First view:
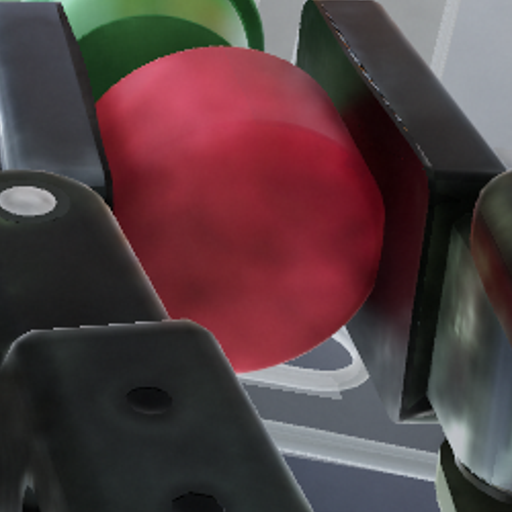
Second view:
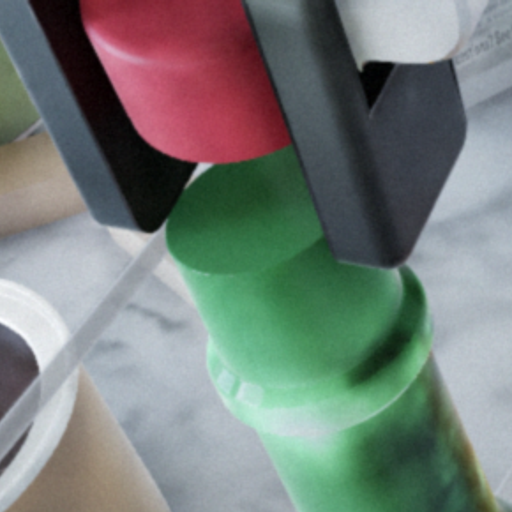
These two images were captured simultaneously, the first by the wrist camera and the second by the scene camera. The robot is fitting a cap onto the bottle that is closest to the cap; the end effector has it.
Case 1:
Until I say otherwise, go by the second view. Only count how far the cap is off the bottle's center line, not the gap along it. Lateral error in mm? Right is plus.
4.1 mm
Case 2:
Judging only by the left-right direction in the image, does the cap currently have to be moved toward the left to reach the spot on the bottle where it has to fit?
Yes
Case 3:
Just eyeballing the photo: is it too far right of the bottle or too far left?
It's too far right.
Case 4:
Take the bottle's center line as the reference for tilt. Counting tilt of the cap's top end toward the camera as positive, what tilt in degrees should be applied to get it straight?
-10°
